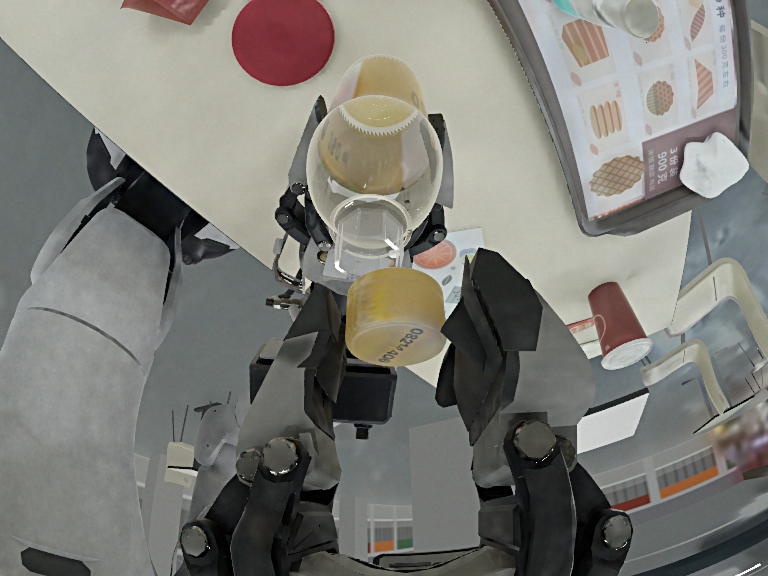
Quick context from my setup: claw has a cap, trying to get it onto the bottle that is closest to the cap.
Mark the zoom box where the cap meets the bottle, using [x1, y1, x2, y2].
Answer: [310, 190, 500, 380]
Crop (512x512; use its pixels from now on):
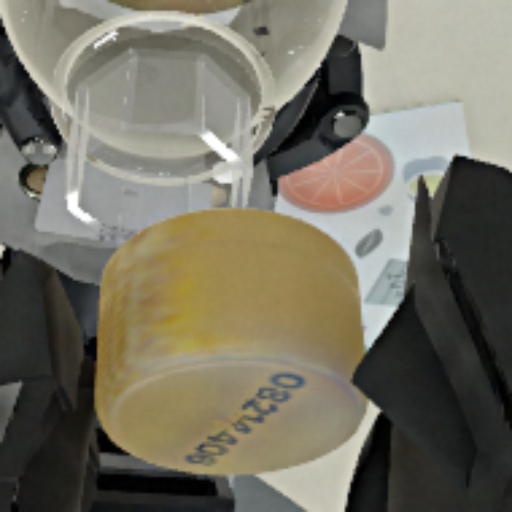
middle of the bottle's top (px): [157, 191]
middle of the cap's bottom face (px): [229, 289]
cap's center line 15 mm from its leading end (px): [231, 406]
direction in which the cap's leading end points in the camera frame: [0.00, -0.79, 0.61]
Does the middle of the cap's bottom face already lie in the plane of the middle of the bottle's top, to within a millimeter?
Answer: no
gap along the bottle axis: 14.0 mm
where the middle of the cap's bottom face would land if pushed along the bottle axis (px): [227, 198]
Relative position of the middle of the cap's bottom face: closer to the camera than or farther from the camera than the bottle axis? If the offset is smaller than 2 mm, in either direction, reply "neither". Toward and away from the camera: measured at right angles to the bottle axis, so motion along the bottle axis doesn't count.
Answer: neither
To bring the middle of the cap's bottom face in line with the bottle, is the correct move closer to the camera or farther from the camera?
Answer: closer
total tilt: 1°
